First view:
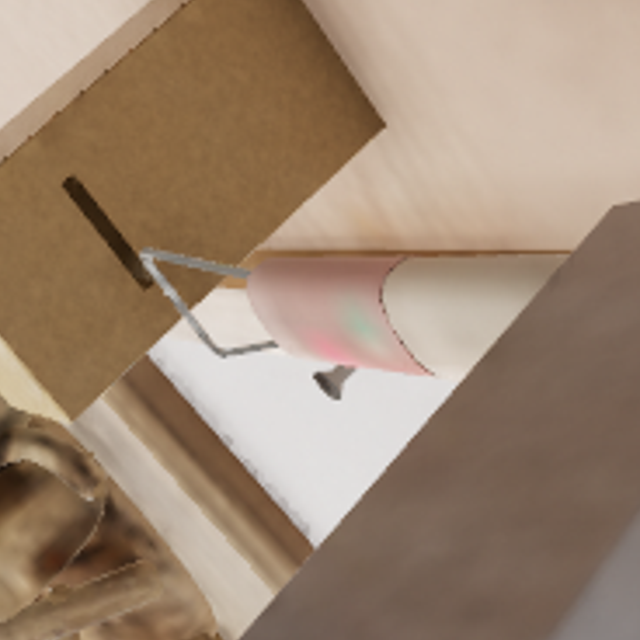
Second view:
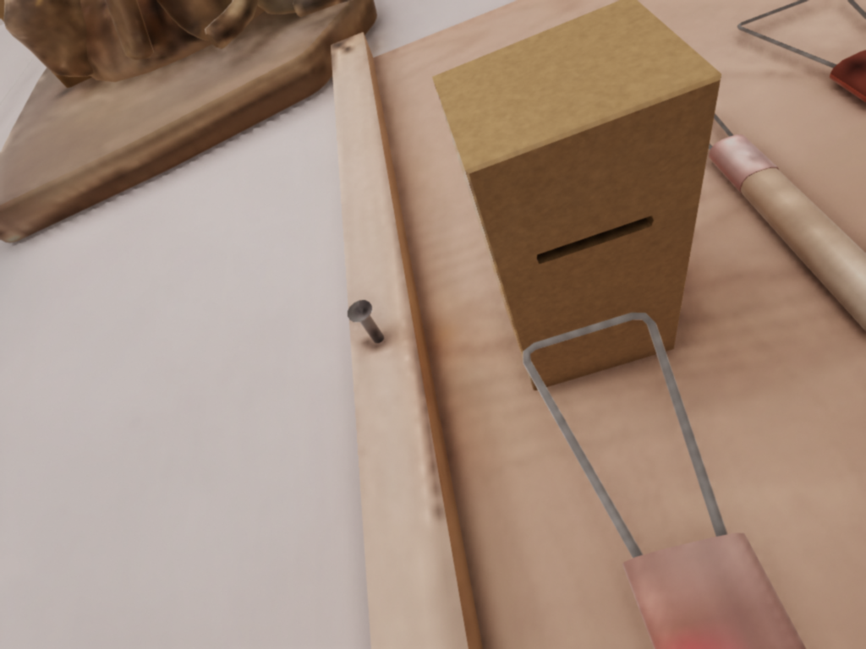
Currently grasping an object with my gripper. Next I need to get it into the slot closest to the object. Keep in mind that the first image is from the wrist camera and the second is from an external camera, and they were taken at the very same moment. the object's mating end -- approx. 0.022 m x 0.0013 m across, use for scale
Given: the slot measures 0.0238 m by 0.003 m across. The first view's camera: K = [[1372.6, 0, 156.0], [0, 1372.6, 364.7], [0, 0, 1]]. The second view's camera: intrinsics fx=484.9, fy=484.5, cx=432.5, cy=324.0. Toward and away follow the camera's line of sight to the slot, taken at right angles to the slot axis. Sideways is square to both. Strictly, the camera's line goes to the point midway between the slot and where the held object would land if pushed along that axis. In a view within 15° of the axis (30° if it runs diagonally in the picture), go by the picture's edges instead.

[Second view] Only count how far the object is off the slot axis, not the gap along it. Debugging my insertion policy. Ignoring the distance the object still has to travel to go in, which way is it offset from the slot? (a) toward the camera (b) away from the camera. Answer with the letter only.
a

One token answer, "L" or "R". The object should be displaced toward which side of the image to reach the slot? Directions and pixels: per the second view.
R

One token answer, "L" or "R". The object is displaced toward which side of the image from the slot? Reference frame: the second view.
L

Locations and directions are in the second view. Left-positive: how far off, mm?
9 mm
